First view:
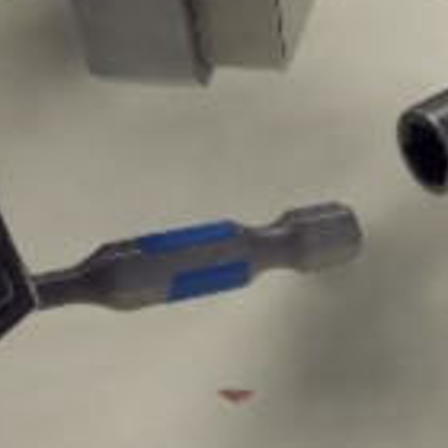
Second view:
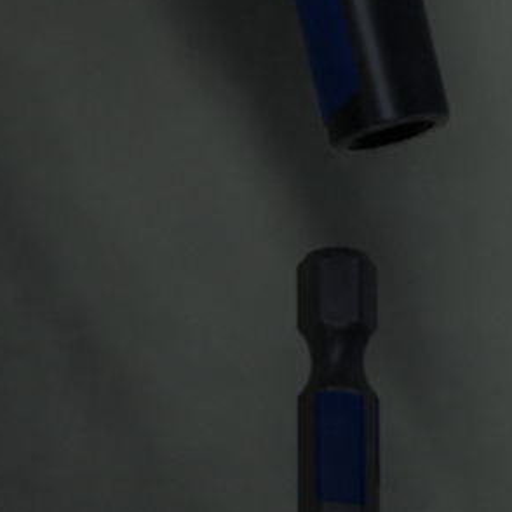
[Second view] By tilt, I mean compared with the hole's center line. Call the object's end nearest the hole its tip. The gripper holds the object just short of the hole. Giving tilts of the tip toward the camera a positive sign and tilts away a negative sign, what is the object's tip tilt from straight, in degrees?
-12°
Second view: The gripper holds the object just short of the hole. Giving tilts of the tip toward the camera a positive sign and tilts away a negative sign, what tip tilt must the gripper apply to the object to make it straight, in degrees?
+12°
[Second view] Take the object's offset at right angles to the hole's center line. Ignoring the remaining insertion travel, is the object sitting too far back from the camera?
Yes.
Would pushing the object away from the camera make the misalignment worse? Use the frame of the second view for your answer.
Yes
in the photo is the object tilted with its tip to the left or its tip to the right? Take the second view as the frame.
right
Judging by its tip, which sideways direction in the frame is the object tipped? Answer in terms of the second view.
Right
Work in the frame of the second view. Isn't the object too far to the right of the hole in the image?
No
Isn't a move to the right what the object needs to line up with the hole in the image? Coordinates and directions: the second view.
Yes
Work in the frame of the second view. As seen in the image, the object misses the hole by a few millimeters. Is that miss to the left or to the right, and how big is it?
To the left, 6.8 mm
